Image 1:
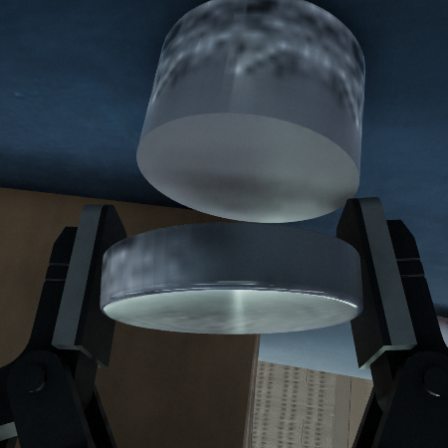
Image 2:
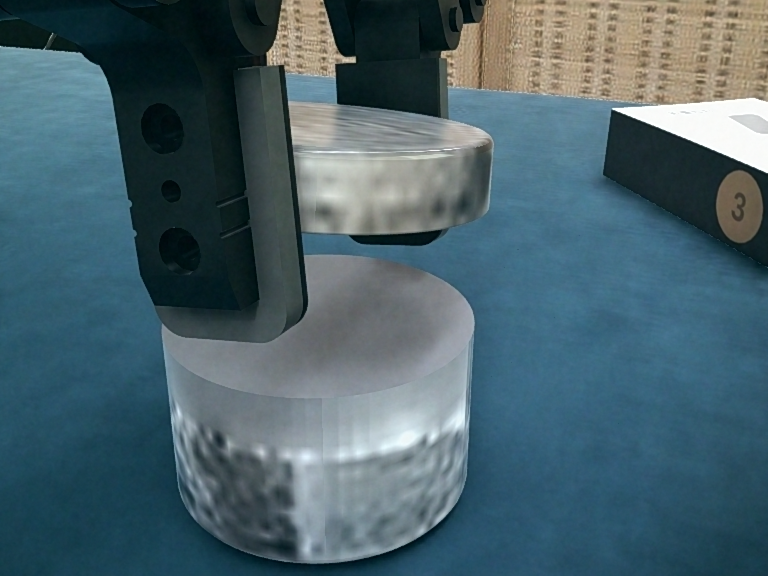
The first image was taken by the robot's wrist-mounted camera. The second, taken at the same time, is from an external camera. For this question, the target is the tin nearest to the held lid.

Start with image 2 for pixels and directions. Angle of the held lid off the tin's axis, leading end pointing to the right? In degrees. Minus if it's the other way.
-5
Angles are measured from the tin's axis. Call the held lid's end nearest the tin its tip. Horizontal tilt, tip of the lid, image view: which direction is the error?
Left
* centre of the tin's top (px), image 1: (244, 179)
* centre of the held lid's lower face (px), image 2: (314, 191)
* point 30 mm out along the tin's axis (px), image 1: (227, 288)
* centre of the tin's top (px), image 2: (319, 315)
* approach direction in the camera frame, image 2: [-0.01, 0.90, 0.43]
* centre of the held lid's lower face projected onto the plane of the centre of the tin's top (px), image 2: (318, 316)
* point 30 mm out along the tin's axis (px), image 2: (315, 161)
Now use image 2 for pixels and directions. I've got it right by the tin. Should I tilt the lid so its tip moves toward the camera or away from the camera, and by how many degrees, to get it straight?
Tip away from the camera, 7°
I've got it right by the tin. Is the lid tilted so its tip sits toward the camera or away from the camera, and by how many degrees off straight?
Tip toward the camera, 7°
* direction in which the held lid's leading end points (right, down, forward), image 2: [-0.08, 0.95, 0.30]
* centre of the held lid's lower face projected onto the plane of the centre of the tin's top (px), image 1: (242, 179)
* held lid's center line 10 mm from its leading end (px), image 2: (317, 134)
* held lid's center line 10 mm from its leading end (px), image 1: (229, 307)
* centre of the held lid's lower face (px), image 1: (229, 267)
